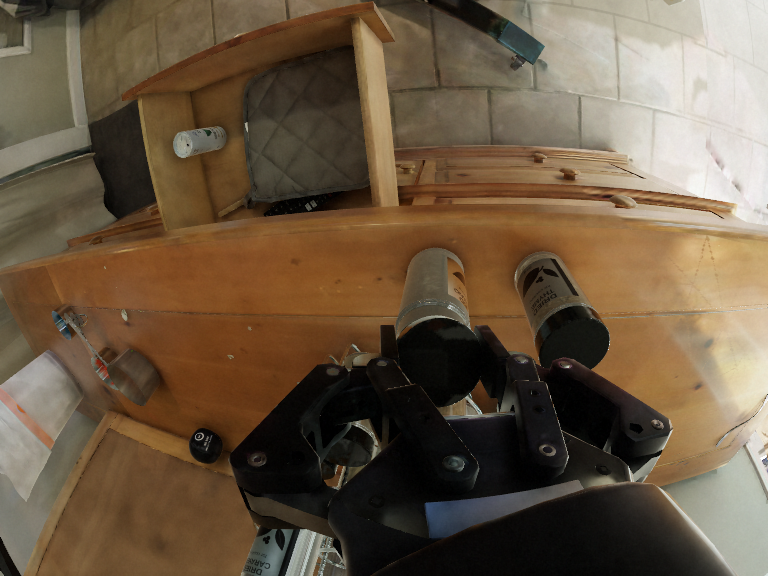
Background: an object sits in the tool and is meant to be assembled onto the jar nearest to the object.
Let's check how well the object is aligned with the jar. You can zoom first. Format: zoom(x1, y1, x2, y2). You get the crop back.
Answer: zoom(360, 280, 520, 440)
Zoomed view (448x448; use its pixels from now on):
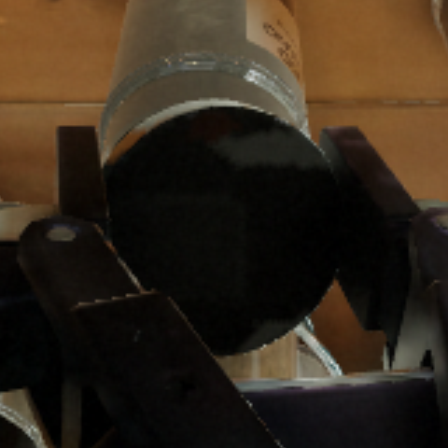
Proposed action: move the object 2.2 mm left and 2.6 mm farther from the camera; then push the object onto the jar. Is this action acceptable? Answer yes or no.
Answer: No. Tilt the object's rear end 11 degrees left and 30 degrees farther from the camera, pivoting on its leading end. Then make that move, and guide it straight on.
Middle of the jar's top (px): [200, 187]
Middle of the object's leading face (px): [210, 220]
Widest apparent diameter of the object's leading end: 243 px
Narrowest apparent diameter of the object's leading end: 230 px
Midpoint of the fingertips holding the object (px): [204, 173]
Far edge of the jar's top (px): [196, 261]
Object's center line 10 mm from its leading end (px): [220, 233]
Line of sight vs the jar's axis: 40 degrees
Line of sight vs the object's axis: 16 degrees
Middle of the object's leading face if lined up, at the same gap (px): [197, 230]
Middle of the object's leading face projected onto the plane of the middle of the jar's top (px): [212, 177]
